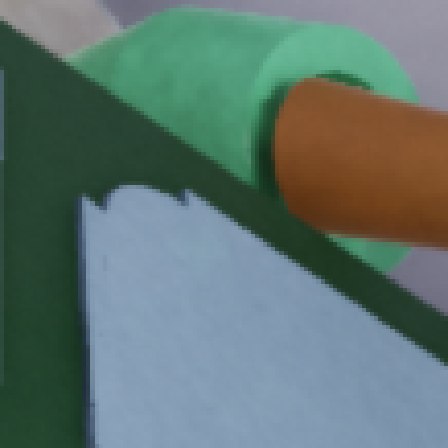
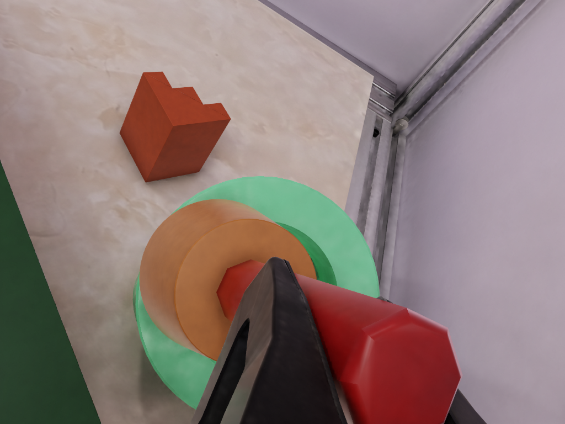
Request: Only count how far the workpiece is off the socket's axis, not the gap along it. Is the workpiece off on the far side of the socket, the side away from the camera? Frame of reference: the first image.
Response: No
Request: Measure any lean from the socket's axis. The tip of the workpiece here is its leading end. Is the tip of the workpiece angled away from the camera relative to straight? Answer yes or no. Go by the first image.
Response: no
